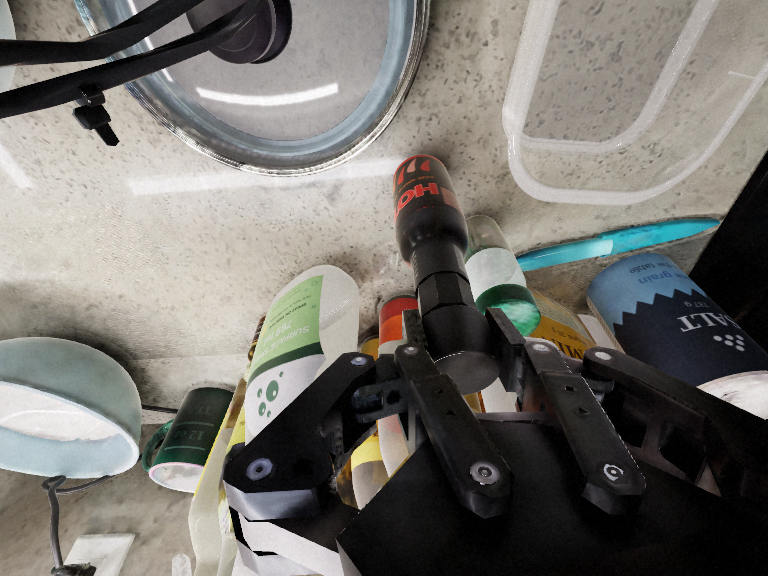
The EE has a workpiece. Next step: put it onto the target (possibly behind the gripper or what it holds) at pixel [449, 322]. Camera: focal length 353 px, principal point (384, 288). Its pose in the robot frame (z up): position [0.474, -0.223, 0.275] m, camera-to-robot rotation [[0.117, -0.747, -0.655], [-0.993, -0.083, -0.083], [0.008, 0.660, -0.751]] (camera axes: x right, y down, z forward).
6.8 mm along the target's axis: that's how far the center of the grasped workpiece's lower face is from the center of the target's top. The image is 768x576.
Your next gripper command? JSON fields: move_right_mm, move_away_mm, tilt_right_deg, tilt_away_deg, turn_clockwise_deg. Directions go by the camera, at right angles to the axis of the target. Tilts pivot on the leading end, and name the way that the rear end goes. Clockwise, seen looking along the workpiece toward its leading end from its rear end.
{"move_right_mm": -0.2, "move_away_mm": 1.8, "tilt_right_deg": -1, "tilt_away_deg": 0, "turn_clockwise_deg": 0}
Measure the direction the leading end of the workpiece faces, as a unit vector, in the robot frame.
[-0.01, 0.01, -1.00]
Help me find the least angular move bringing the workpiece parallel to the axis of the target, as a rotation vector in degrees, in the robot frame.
[-1, 0, 0]
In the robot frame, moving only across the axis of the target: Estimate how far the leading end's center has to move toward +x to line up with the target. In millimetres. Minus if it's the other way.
-1.8
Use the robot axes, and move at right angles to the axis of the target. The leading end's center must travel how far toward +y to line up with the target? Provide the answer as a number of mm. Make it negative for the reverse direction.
-0.5
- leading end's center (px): (451, 330)
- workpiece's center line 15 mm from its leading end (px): (456, 355)
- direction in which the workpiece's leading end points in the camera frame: [-0.02, -0.66, 0.76]
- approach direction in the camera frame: [-0.01, -0.66, 0.75]
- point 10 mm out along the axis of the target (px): (452, 338)
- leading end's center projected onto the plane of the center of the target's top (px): (448, 320)
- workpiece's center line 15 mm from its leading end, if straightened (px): (456, 356)
